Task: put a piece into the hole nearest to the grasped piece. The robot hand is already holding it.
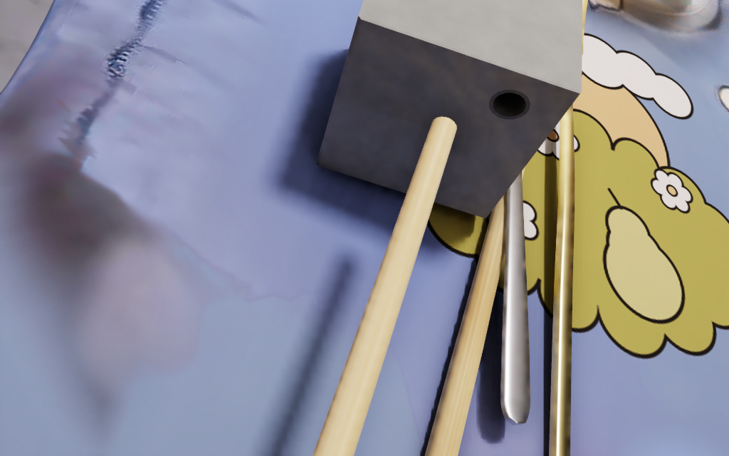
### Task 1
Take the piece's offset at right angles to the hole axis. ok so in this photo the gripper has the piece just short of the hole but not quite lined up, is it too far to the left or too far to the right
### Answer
too far to the left

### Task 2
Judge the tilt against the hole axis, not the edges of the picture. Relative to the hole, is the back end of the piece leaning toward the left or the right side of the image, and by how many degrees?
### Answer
Toward the left side, 6.3 degrees

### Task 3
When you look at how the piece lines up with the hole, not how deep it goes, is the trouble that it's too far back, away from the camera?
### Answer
No

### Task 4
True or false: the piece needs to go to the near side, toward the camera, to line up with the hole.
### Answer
False
